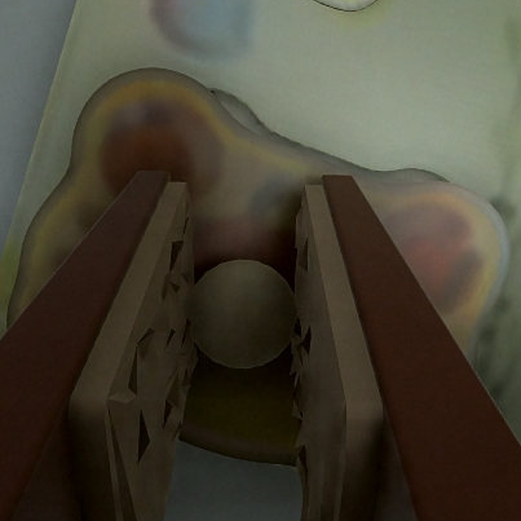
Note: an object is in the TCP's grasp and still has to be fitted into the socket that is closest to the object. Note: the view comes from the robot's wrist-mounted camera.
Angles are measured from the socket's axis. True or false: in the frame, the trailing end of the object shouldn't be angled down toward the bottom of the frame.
False

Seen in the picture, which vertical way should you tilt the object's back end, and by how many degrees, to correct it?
Down, 1.8°

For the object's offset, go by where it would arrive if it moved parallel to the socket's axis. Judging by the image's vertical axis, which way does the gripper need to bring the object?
Up

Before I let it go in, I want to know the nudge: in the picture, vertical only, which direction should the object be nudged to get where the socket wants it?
Up

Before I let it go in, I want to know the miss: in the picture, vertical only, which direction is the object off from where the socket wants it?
Down

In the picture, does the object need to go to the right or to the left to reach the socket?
It needs to go to the right.

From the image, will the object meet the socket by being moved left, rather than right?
No

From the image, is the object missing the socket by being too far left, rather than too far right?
Yes
